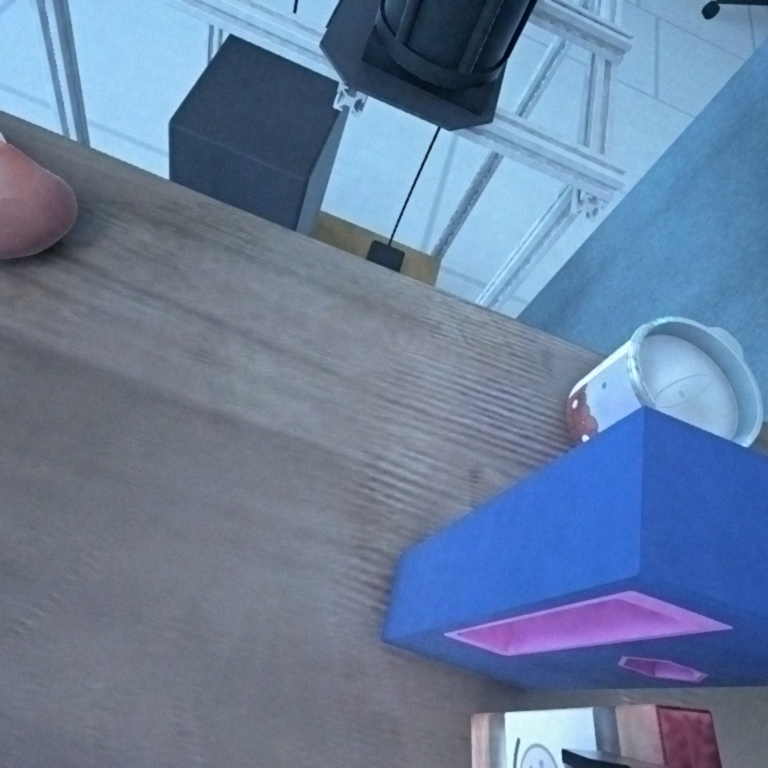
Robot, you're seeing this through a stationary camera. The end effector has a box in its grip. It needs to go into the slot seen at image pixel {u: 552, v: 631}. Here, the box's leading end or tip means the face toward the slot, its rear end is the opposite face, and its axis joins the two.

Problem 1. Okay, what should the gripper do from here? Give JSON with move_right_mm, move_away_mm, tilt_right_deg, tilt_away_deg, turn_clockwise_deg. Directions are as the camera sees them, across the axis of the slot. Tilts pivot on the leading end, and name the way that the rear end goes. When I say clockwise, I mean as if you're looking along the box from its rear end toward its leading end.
{"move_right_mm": -5.6, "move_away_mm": -15.8, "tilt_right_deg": -11, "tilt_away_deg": -3, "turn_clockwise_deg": -5}
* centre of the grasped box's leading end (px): (568, 712)
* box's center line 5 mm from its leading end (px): (570, 734)
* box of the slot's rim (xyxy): [453, 597, 704, 653]
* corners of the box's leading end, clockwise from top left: (468, 714), (654, 703), (712, 709), (512, 718)
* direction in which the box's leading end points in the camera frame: [0.05, -0.85, 0.52]
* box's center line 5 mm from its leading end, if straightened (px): (566, 733)
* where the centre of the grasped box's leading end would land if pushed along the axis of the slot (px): (573, 650)
